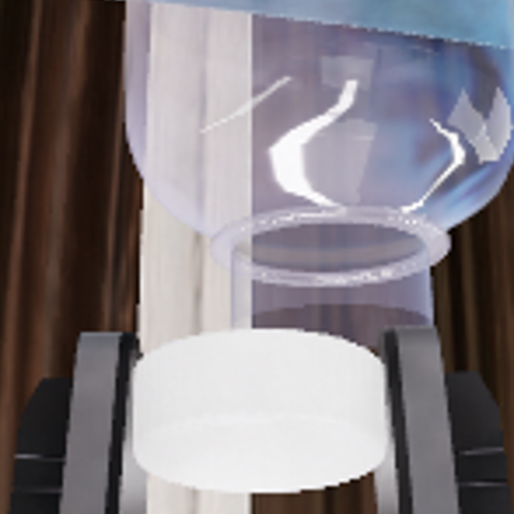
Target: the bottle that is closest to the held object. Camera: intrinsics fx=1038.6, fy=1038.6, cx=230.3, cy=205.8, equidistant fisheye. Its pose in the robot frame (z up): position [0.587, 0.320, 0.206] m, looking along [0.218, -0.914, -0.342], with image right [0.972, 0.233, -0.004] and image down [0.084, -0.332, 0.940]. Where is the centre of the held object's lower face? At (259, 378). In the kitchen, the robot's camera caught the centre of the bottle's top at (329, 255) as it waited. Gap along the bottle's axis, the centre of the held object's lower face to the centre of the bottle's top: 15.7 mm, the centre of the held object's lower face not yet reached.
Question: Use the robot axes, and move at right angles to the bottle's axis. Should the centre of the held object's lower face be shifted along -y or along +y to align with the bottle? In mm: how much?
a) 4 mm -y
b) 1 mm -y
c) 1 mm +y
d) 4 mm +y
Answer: d
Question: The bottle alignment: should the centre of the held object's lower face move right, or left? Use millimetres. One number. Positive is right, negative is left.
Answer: 9
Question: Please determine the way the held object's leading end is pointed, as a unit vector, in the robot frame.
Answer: [0.04, -0.18, -0.98]
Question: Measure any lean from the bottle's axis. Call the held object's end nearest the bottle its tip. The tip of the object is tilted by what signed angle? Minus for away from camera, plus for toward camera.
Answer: -11°
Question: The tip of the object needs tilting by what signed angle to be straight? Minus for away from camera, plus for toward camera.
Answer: +11°
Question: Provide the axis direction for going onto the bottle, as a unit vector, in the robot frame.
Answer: [0.00, 0.00, -1.00]
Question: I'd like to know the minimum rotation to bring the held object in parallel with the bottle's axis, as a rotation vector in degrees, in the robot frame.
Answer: [10, 2, 0]
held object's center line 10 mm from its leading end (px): (259, 454)
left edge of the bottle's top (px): (209, 256)
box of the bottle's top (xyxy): [209, 215, 449, 287]
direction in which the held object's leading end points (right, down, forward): [0.00, -0.86, 0.51]
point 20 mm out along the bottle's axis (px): (333, 410)
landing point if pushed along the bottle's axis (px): (258, 258)
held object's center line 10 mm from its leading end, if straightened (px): (259, 457)
